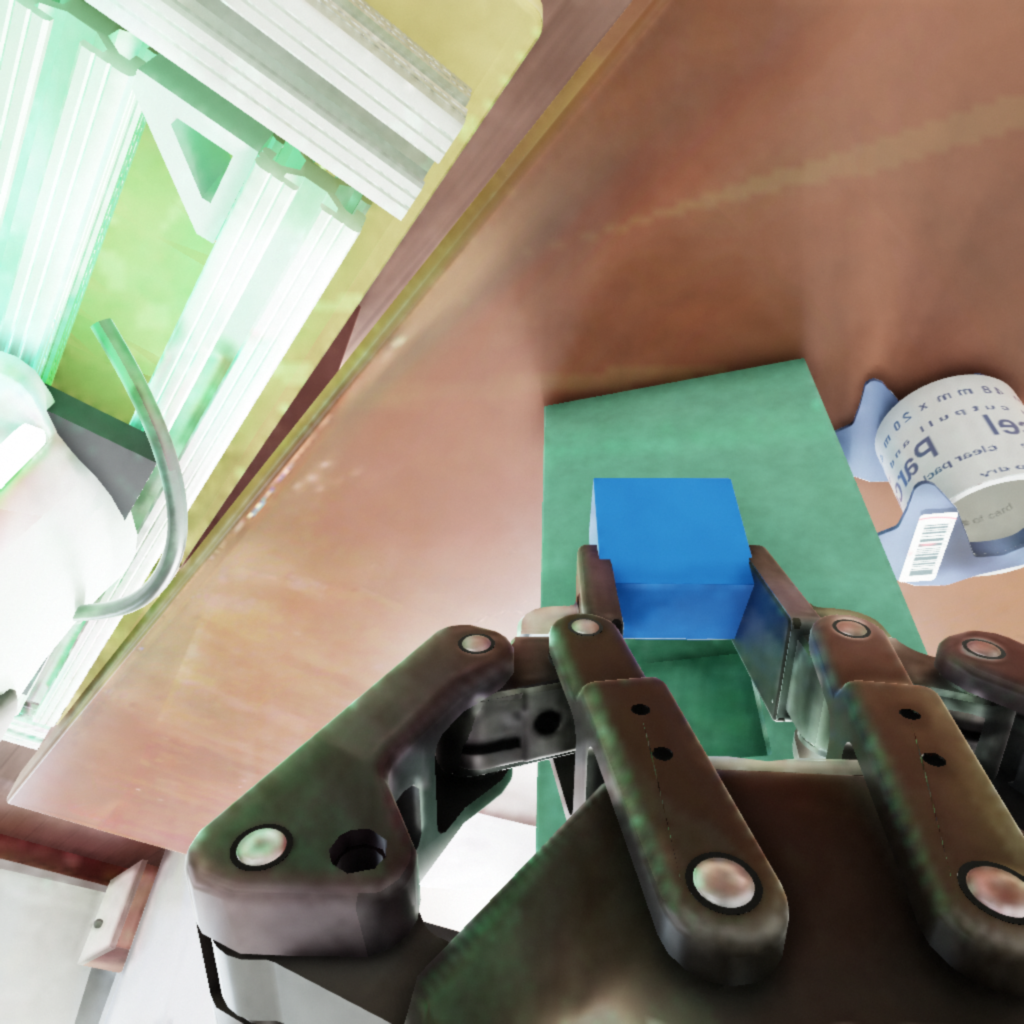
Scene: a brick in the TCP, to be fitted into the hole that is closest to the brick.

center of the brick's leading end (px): (657, 595)
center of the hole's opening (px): (680, 691)
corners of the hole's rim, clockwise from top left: (603, 638), (743, 622), (772, 755), (610, 767)
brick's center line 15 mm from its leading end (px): (665, 553)
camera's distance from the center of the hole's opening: 19.4 cm
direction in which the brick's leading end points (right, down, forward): [0.02, 0.71, 0.71]
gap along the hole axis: 23 mm
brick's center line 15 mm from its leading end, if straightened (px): (649, 555)
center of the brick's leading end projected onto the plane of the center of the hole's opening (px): (667, 647)

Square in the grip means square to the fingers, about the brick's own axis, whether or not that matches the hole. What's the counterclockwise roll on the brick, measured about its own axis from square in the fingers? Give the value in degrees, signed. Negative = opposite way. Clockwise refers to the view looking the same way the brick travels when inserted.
0

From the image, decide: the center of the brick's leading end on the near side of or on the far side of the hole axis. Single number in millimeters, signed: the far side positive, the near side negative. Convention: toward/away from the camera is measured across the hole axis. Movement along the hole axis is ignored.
13

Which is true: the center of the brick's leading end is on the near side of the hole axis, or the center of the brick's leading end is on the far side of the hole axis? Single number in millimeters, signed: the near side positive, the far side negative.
-13

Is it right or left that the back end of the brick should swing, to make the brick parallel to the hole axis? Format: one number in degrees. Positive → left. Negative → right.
14

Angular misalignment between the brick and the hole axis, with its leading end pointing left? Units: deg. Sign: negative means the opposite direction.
14

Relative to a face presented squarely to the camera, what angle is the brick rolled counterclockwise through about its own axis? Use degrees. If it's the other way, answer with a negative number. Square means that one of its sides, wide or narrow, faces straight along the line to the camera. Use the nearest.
15
